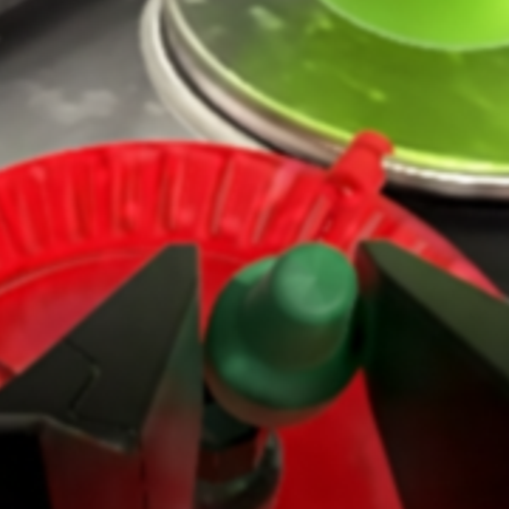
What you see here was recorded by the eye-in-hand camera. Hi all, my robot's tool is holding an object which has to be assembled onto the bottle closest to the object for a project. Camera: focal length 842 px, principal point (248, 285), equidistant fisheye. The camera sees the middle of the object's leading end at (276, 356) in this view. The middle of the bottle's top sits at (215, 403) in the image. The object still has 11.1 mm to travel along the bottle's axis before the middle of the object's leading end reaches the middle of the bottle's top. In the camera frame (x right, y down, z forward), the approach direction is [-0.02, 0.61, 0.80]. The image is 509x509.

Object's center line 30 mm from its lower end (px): (299, 277)
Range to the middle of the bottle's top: 12.2 cm
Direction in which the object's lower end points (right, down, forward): [-0.05, 0.34, 0.94]
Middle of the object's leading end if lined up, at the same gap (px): (214, 362)
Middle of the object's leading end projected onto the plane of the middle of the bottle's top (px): (272, 397)
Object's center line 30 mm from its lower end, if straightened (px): (289, 203)
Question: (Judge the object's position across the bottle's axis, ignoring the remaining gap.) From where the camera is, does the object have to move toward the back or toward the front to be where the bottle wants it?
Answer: front
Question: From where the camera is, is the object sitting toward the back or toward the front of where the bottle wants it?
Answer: back
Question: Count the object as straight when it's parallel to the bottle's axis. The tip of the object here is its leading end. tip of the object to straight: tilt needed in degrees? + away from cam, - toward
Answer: -17°
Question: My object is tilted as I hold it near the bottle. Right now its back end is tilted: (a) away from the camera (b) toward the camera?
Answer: b
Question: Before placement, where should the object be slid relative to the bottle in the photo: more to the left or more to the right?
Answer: It should be slid more to the left.
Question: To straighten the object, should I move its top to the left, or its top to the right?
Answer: Top to the left
